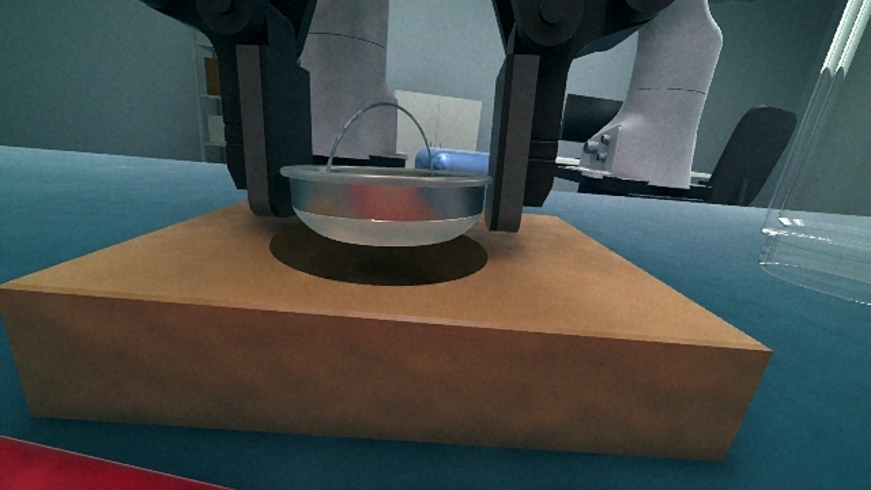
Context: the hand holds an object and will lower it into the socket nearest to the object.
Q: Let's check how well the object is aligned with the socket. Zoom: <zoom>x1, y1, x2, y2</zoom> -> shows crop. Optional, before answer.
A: <zoom>190, 30, 560, 400</zoom>
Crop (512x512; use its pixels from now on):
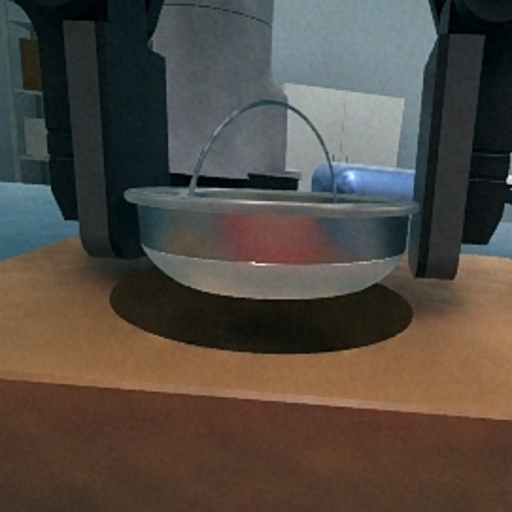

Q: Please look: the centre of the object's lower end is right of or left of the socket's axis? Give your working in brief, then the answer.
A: Bottom at [277, 277], socket at [268, 294]
Gap along the axis ≈ 2.0 mm
Pushed straight in, it lands at [276, 287]
Its miss has a component of 6.9 px right
Scale that way ≈ 5.45 px/mm
Offset = 6.9 / 5.45 = 1.3 mm
Final answer: Right

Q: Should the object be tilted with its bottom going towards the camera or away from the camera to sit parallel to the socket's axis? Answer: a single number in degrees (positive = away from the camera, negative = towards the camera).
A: 4

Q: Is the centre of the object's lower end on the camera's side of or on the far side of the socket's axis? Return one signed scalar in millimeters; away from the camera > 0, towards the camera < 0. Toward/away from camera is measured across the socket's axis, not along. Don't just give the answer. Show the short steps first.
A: Bottom at [277, 277], socket at [268, 294]
Gap along the axis ≈ 2.0 mm
Pushed straight in, it lands at [276, 287]
Its miss has a component of 7.4 px away from the camera
Scale that way ≈ 1.56 px/mm
Offset = 7.4 / 1.56 = 4.7 mm
Final answer: 4.7

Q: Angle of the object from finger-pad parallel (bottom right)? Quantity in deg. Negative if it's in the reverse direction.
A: 0

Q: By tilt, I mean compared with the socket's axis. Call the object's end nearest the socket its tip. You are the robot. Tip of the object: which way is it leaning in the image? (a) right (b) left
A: a

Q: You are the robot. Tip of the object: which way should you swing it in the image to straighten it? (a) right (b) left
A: b
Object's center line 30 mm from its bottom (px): [280, 109]
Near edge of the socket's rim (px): [263, 353]
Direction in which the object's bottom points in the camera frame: [-0.05, 0.97, 0.24]
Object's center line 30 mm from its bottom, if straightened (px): [288, 108]
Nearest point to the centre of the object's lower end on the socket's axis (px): [269, 283]
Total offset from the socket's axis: 4.9 mm
